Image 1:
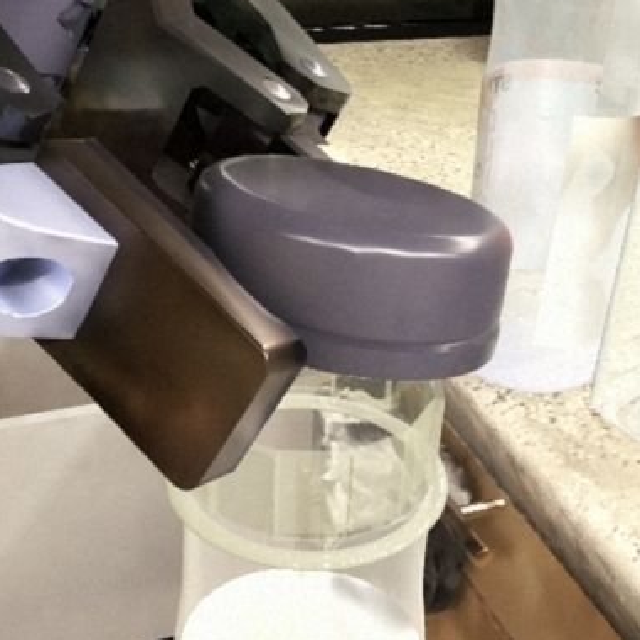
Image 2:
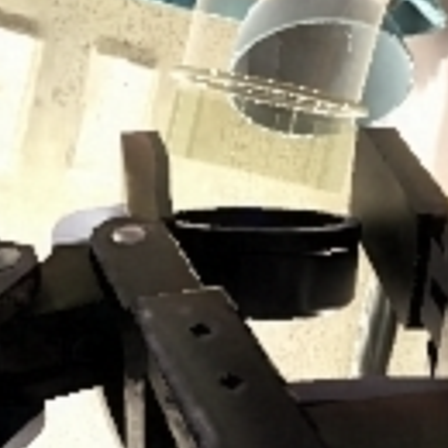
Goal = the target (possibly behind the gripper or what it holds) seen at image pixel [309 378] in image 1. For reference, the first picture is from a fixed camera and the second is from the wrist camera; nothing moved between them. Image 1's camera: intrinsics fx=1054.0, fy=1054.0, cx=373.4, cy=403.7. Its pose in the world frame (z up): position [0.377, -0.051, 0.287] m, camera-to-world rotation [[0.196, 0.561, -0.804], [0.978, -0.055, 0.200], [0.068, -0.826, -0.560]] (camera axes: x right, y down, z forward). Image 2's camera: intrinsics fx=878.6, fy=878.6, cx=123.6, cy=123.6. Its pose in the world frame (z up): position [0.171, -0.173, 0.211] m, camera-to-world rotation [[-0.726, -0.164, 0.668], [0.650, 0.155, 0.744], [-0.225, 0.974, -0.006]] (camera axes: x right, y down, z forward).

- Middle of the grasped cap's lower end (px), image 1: [337, 315]
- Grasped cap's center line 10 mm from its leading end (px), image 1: [351, 240]
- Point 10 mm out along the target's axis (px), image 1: [312, 310]
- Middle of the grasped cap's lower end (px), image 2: [255, 217]
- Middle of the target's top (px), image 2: [247, 172]
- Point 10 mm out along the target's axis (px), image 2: [236, 223]
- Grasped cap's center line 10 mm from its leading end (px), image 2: [255, 269]
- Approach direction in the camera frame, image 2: [0.23, -0.97, 0.01]
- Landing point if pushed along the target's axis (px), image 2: [265, 176]
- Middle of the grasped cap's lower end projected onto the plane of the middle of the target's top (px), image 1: [334, 369]

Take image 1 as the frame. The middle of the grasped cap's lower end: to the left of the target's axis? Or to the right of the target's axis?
Right

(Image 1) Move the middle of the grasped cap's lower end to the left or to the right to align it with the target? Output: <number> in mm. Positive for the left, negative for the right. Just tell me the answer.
3.1

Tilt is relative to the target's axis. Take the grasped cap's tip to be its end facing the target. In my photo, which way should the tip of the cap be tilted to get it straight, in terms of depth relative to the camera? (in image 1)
Away from the camera

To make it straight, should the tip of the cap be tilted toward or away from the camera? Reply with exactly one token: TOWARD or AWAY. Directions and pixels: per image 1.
AWAY

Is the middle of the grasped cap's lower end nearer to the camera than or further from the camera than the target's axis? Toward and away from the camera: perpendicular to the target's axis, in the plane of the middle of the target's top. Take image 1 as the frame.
Further

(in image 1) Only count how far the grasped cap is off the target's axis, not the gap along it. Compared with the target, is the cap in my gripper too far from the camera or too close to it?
It's too far from the camera.

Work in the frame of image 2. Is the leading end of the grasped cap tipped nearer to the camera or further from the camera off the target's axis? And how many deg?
2.9 degrees nearer

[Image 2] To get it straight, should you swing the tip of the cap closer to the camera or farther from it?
farther

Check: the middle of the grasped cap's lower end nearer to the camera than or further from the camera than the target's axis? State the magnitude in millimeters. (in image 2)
2.0 mm further

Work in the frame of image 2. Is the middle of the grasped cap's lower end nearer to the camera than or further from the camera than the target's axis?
Further
